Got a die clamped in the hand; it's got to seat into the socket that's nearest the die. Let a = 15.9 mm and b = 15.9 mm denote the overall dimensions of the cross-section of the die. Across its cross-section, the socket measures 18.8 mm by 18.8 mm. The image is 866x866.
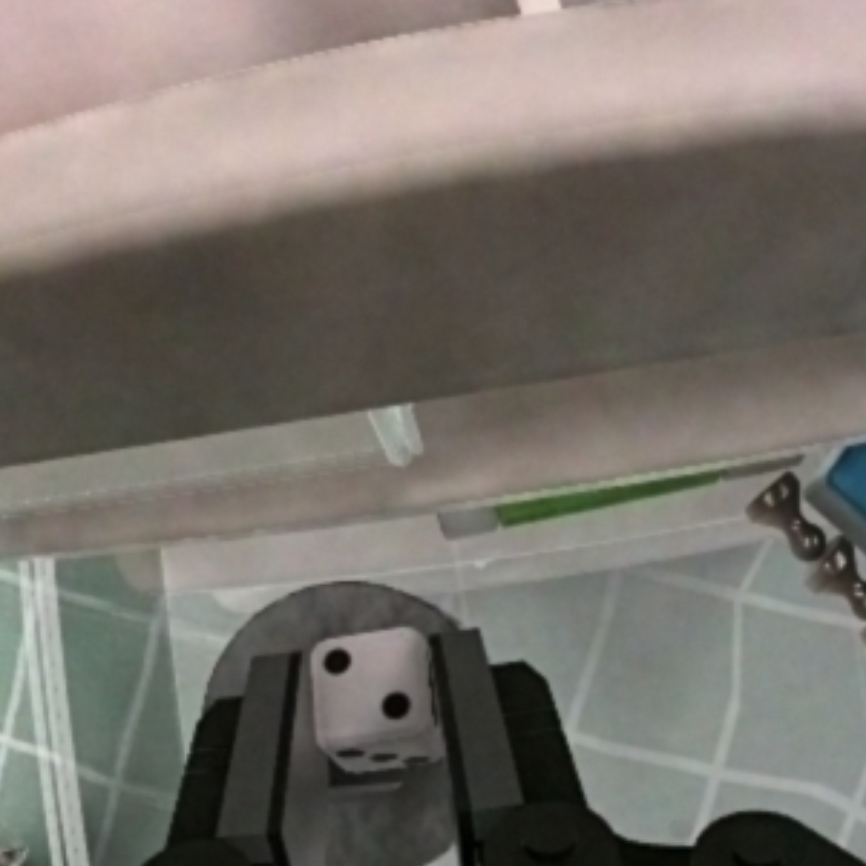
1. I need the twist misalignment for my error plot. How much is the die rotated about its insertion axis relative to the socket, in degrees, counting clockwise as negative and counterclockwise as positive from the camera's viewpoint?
3°
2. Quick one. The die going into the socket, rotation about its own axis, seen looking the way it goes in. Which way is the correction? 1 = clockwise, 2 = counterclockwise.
1
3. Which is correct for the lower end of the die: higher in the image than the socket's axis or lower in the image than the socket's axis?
Higher
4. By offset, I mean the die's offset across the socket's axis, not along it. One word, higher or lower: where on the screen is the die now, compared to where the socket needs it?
higher
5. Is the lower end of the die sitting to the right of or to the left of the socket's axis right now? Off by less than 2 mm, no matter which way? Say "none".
Right
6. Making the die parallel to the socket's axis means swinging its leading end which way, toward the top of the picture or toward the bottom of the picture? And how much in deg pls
Up, 21°
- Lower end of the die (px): (392, 719)
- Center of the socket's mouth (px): (345, 735)
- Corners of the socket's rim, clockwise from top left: (283, 682), (398, 671), (409, 788), (294, 796)
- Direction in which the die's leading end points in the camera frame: [0.30, 0.48, 0.82]
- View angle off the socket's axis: 13°
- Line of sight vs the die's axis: 22°
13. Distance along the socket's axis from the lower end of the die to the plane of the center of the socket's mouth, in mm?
Unclear from nearly end-on: probably 8 to 24 mm. A side view would help.
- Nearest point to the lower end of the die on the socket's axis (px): (328, 742)
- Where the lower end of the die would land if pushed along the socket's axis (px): (404, 714)
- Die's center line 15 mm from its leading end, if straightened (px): (374, 727)
